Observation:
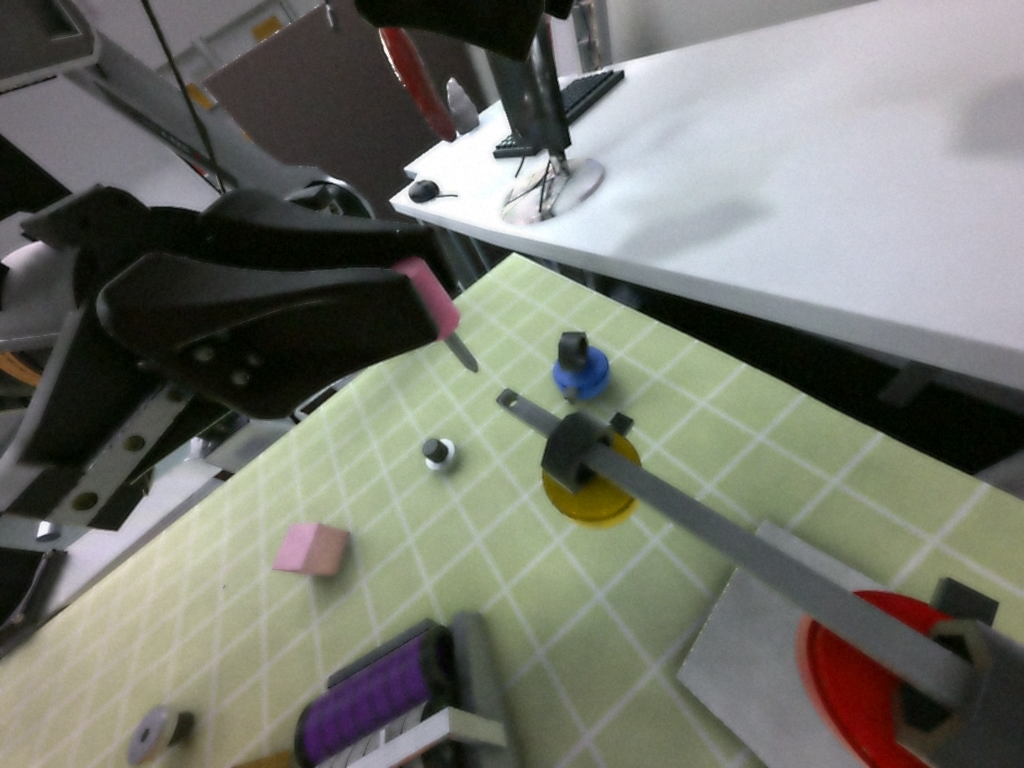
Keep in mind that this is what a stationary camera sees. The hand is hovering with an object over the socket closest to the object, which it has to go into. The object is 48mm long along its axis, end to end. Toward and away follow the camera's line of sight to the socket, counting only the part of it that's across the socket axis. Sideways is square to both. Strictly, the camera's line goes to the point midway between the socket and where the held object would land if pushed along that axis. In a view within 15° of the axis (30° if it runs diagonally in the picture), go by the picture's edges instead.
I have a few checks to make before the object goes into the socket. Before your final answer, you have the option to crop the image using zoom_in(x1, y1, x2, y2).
zoom_in(400, 310, 530, 440)
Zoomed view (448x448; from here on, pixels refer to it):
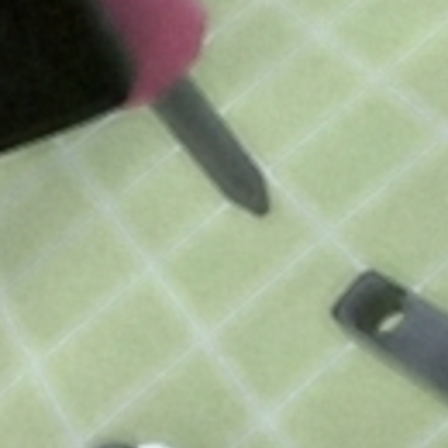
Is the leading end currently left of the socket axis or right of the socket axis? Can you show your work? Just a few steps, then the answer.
Leading end at (264, 211), socket at (381, 309)
Gap along the axis ≈ 26.6 mm
Pushed straight in, it lands at (355, 328)
Its miss has a component of 32.1 px left
Scale that way ≈ 7.47 px/mm
Offset = 32.1 / 7.47 = 4.3 mm
Final answer: left
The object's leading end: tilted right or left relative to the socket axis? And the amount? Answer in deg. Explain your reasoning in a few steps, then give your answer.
Leading end at (264, 211)
30 mm back along its center line: (118, 27)
If it were straight, that would be at (121, 26)
The difference has a component of 2.7 px left
At about 10.44 px/mm, that's 2.7 / 10.44 = 0.3 mm
Its top leans asin(0.3 / 30) = 1° that way, so its leading end points right
Final answer: 1° right
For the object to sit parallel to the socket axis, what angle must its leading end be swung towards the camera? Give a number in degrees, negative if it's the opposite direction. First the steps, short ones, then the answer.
Leading end at (264, 211)
30 mm back along its center line: (118, 27)
If it were straight, that would be at (121, 26)
The difference has a component of 1.2 px away from the camera
At about 5.51 px/mm, that's 1.2 / 5.51 = 0.2 mm
Its top leans asin(0.2 / 30) = 0° that way
Final answer: 0
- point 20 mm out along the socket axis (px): (318, 222)
